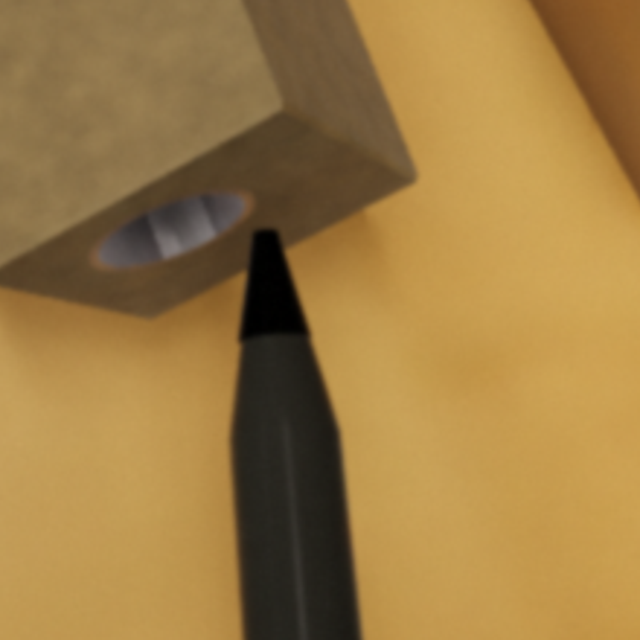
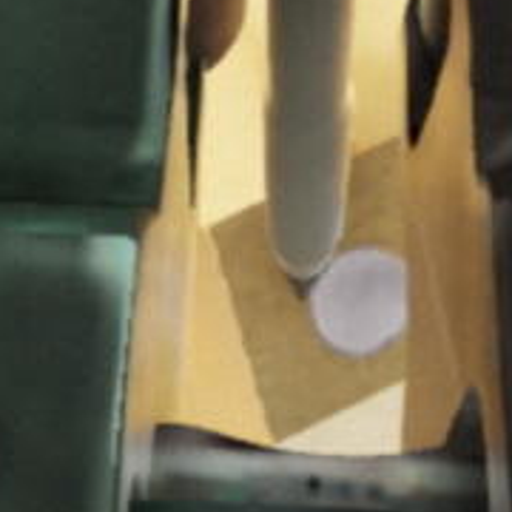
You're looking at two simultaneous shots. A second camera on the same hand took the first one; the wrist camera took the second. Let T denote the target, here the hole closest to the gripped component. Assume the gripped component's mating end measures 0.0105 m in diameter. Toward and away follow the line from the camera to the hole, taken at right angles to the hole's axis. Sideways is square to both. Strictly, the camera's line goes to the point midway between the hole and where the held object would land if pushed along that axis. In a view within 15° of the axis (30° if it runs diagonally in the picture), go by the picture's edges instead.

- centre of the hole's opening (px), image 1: (172, 231)
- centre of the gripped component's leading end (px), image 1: (265, 231)
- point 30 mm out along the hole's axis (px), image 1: (292, 542)
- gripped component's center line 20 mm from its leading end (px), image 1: (284, 455)
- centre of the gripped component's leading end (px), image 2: (302, 293)
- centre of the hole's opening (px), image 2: (361, 299)
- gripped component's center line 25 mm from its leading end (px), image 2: (305, 198)
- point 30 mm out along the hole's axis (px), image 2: (304, 203)
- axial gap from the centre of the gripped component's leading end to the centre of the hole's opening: 3.1 mm
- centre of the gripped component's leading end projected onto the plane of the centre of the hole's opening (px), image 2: (308, 302)
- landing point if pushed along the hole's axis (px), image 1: (252, 200)

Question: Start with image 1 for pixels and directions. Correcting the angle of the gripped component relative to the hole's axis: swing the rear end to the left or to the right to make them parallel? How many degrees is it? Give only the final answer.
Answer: 16° right

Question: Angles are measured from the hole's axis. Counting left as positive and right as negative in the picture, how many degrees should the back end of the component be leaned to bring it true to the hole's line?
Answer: -16°

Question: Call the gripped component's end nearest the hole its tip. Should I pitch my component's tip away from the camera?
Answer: Yes.

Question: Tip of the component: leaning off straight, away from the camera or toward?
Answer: Toward
